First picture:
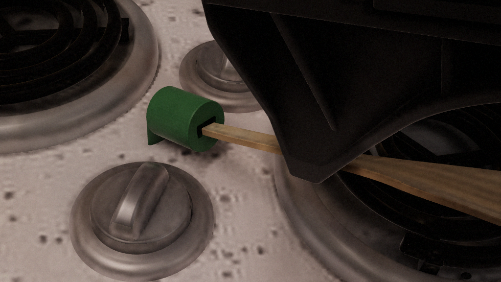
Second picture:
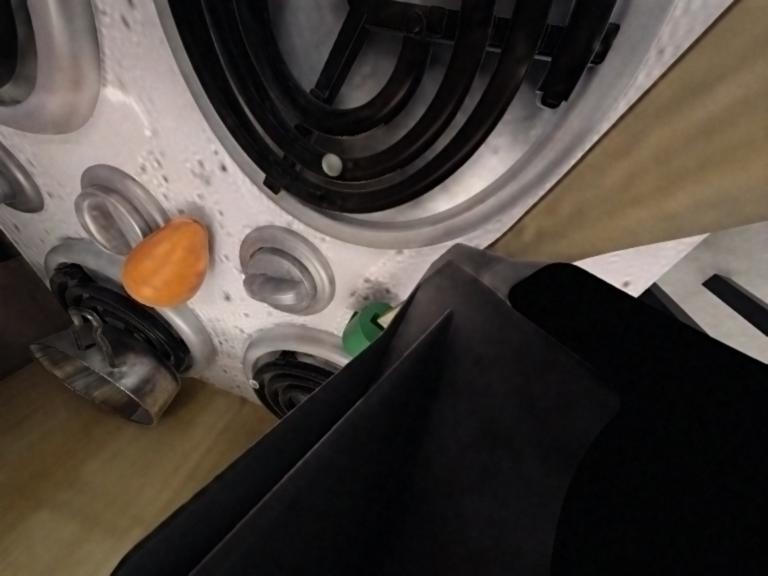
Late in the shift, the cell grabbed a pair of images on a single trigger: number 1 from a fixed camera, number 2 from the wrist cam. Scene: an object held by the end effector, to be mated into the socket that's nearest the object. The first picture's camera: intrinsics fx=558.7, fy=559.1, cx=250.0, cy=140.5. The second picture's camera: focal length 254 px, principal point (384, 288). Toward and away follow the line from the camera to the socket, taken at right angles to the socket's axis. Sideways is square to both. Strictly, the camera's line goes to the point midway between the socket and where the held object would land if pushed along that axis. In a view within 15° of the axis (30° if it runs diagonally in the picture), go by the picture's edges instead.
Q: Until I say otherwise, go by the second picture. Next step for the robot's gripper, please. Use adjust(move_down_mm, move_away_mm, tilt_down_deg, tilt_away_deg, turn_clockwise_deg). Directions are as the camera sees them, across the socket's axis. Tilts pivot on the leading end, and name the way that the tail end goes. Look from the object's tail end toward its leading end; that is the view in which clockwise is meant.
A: adjust(-0.4, -0.1, -3, 8, -6)
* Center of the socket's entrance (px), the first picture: (206, 127)
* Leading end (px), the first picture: (208, 128)
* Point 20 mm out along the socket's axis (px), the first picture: (245, 142)
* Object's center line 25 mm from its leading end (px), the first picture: (255, 139)
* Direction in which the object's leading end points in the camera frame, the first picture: [-0.75, -0.18, 0.64]
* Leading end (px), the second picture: (384, 324)
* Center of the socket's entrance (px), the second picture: (382, 324)
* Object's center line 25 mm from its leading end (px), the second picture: (411, 309)
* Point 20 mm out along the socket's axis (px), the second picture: (405, 307)
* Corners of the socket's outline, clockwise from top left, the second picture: (375, 311), (395, 327), (389, 337), (369, 321)
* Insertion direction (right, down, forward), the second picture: [-0.43, 0.43, 0.79]
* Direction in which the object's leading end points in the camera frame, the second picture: [-0.37, 0.32, 0.87]
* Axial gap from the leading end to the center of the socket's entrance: 1.4 mm
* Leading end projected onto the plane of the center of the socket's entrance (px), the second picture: (383, 325)
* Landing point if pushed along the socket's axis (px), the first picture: (206, 127)
